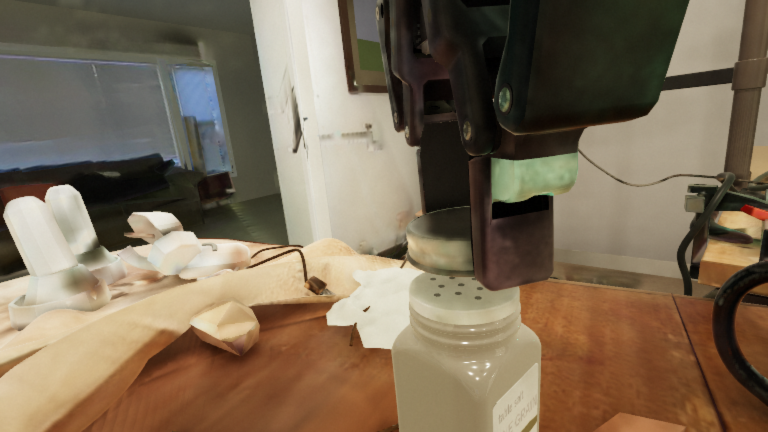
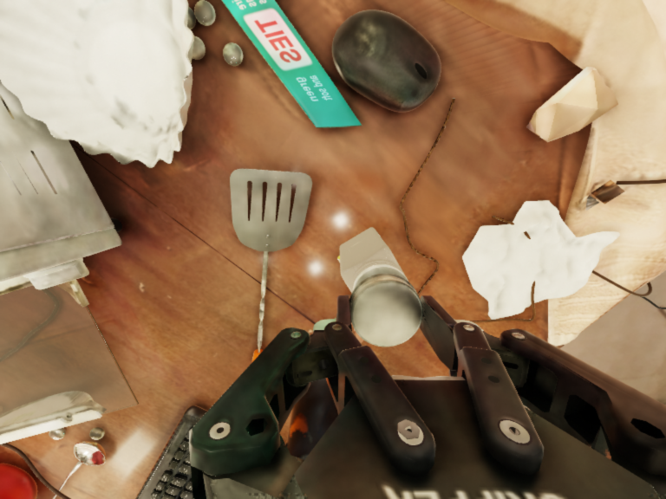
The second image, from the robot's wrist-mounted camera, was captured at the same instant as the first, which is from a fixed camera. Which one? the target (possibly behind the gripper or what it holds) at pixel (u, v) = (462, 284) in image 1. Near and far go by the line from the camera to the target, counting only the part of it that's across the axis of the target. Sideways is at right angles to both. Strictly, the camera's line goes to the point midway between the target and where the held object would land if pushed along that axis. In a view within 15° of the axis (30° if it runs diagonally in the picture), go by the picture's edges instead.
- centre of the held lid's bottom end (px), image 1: (469, 251)
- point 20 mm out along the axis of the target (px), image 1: (459, 231)
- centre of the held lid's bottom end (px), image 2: (383, 306)
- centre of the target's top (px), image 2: (381, 294)
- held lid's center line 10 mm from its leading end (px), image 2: (386, 314)
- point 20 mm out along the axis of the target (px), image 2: (388, 308)
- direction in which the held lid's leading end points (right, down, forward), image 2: [0.01, -0.22, 0.98]
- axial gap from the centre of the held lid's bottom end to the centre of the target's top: 13 mm
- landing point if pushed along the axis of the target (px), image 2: (380, 297)
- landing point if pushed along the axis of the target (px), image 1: (470, 284)
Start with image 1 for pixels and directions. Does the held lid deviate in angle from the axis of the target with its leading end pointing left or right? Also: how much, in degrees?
right, 2°
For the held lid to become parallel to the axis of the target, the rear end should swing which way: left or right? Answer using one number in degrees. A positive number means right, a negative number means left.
2
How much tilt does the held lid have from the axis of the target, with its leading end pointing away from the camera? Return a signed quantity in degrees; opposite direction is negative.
1
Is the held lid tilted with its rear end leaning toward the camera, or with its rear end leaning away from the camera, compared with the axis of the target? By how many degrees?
toward, 1°
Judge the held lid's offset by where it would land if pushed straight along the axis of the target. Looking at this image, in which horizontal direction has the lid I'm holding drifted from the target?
To the right.
